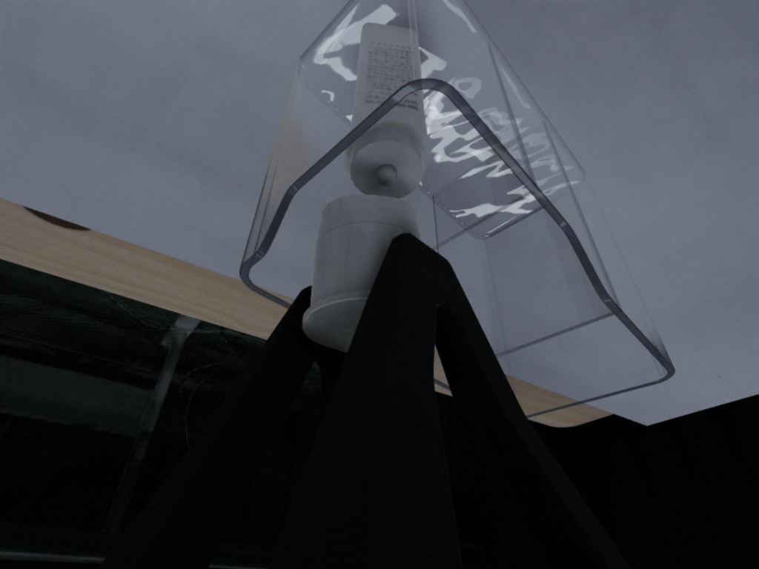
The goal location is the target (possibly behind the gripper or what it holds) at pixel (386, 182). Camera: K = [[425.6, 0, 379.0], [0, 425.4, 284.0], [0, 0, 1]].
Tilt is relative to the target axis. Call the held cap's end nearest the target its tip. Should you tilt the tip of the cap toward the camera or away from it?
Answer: away
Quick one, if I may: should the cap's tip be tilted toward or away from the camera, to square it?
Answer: Away
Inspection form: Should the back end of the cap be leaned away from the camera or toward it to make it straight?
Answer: The back end should be leaned 7° toward the camera.
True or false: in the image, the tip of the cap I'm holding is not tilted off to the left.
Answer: False
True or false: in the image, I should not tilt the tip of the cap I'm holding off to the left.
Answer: True
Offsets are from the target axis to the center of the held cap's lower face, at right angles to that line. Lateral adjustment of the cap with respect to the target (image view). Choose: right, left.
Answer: Right
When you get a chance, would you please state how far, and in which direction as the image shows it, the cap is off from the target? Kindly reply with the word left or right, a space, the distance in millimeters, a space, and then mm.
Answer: left 4.1 mm
